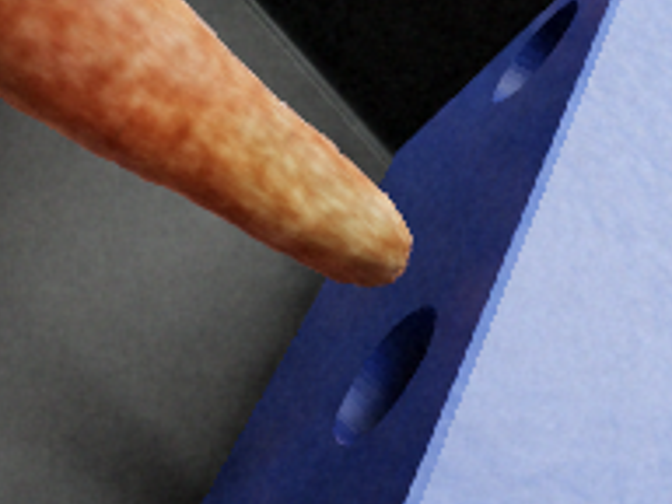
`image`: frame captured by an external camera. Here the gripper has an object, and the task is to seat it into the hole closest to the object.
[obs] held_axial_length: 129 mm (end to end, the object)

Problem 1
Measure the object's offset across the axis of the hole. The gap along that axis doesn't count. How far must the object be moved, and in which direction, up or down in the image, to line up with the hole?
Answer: 7.9 mm down

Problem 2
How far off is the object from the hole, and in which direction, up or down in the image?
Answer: 7.9 mm up

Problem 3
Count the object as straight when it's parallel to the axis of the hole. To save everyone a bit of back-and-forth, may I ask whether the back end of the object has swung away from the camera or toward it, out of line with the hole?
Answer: Toward
